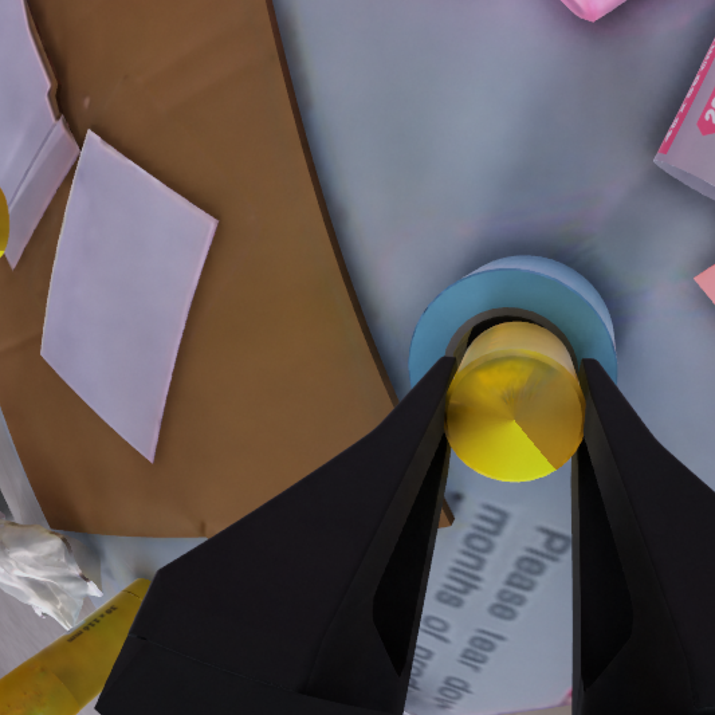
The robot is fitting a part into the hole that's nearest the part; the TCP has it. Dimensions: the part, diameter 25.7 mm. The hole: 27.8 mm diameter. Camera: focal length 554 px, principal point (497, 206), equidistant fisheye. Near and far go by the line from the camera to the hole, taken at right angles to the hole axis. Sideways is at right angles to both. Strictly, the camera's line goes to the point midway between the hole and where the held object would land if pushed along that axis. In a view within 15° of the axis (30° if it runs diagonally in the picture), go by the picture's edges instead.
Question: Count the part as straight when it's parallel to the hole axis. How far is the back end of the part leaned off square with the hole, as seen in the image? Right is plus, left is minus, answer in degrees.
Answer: 5°
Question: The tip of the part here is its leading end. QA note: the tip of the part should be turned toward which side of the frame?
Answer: Right
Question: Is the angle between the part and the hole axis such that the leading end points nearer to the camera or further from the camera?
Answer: Further
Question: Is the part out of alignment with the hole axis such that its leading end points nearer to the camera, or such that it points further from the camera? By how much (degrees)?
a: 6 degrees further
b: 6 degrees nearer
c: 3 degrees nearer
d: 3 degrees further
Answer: a
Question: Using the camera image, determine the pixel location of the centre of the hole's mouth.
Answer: (509, 374)
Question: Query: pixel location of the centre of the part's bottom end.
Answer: (517, 376)
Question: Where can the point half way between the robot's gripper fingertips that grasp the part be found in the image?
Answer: (516, 380)
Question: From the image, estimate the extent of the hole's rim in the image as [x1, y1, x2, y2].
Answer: [451, 316, 569, 428]
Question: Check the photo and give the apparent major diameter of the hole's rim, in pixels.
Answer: 120 px
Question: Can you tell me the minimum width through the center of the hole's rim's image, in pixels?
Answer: 111 px
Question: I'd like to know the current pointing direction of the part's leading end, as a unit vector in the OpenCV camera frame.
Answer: [0.05, 0.04, 1.00]
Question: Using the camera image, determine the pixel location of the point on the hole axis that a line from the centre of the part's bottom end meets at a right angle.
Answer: (508, 377)
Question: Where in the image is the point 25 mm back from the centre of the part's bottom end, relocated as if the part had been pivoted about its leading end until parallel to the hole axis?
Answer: (497, 418)
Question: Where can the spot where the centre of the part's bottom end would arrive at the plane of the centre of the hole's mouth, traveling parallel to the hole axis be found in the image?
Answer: (518, 373)
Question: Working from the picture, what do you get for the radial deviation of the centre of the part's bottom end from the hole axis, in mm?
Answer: 2 mm
